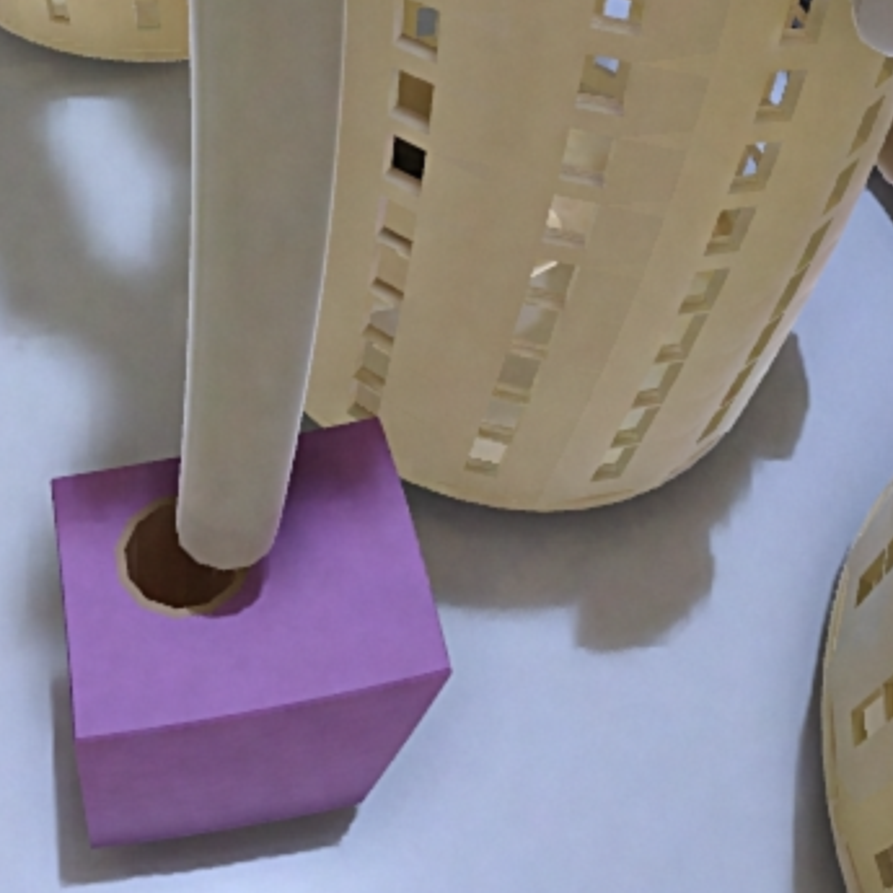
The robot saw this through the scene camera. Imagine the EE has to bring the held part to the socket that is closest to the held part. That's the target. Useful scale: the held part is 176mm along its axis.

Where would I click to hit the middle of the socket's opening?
(183, 553)
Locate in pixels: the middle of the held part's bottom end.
(224, 539)
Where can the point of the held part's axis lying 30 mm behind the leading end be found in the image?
(263, 189)
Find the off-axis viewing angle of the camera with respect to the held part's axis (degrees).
37°
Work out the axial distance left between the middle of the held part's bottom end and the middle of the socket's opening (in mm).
4.6 mm
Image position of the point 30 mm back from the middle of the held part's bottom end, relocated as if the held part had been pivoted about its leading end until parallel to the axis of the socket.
(242, 253)
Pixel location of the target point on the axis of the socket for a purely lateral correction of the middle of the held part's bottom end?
(184, 525)
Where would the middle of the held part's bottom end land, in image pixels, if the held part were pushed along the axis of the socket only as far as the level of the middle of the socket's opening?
(221, 568)
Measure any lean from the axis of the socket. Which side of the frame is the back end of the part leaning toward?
Right
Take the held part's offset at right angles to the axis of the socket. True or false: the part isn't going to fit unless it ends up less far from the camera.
False
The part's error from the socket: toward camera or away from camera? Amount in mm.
Toward camera, 1.1 mm.
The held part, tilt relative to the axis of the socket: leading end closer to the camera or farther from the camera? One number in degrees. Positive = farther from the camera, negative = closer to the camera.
-9
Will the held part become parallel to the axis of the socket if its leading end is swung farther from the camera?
Yes
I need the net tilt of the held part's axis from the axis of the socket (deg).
10°
